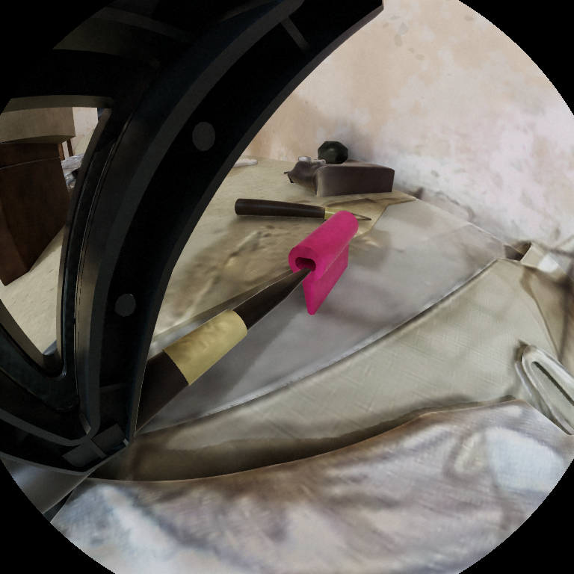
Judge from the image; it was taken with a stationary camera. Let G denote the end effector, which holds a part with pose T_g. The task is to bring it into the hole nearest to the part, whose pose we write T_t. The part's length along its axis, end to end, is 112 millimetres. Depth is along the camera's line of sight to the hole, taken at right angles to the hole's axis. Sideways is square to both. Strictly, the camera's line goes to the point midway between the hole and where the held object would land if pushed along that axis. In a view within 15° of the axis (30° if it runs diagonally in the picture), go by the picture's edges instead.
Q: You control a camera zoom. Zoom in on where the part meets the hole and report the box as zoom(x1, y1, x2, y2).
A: zoom(230, 220, 360, 350)
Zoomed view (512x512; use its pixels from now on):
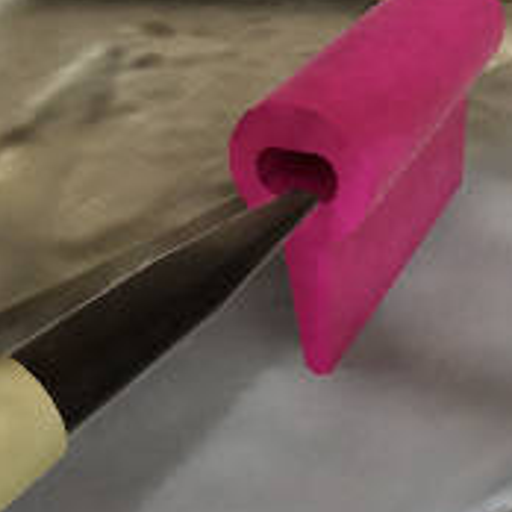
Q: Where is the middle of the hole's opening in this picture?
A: [296, 175]
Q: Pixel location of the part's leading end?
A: [305, 196]
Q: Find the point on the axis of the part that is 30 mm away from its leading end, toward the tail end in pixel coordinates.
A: [45, 390]
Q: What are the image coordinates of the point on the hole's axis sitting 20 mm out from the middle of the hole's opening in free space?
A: [176, 297]
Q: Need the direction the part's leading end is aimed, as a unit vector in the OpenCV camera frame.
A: [0.60, -0.45, 0.66]
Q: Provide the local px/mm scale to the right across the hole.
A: 10.9
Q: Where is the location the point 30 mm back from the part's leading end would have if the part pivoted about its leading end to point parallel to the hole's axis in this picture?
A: [85, 431]
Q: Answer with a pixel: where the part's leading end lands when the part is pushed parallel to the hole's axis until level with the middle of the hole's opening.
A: [336, 162]
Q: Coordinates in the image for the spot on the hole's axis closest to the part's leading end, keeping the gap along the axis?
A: [263, 209]
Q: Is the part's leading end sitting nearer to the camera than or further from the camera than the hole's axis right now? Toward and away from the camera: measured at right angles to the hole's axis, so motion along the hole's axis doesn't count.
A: Nearer
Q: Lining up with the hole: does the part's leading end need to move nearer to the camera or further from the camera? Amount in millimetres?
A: Further, 4.4 mm
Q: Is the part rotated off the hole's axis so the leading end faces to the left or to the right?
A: Right
